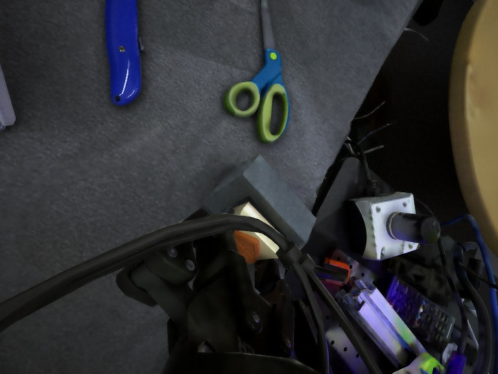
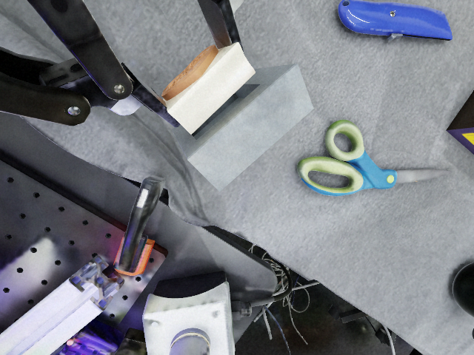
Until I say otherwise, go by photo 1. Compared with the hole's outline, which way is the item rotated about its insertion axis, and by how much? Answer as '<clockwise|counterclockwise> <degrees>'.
clockwise 3
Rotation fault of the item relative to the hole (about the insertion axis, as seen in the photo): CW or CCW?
CW
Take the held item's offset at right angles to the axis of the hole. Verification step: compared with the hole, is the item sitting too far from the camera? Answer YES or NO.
NO
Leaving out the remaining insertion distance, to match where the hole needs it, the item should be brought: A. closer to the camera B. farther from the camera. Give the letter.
B
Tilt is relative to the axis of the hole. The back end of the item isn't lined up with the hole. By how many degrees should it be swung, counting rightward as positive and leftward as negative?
-4°
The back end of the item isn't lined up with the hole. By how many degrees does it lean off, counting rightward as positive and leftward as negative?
+4°
